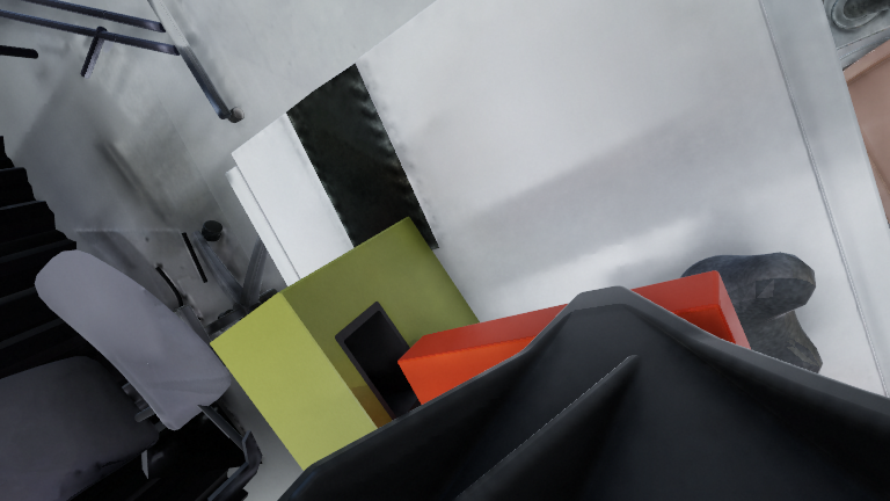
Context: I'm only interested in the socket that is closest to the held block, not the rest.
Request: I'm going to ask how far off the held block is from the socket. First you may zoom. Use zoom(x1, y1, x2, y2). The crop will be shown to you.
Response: zoom(230, 231, 500, 501)
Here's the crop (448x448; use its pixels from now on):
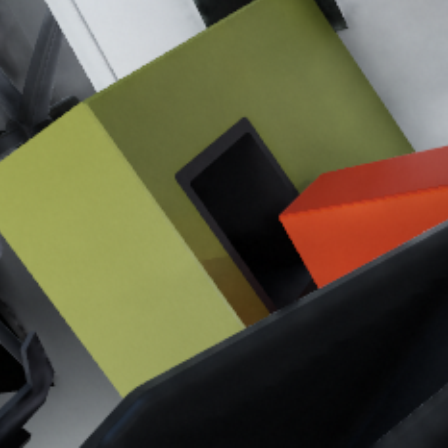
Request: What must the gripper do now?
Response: Tilt the held block's rear end 9 degrees up in the image and 4 degrees away from the camera, pivoting on its leading end. Shift the held block 11 mm up in the image and 7 mm towards the camera. Then push it straight in.
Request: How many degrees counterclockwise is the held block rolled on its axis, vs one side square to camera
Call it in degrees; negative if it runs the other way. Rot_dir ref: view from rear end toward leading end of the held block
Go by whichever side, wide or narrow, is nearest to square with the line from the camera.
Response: 33
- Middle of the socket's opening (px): [265, 219]
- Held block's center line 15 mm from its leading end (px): [386, 243]
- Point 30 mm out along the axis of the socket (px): [370, 174]
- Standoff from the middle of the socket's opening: 9 mm
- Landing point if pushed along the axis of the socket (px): [302, 260]
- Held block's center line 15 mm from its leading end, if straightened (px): [385, 230]
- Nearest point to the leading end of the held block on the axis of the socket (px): [292, 207]
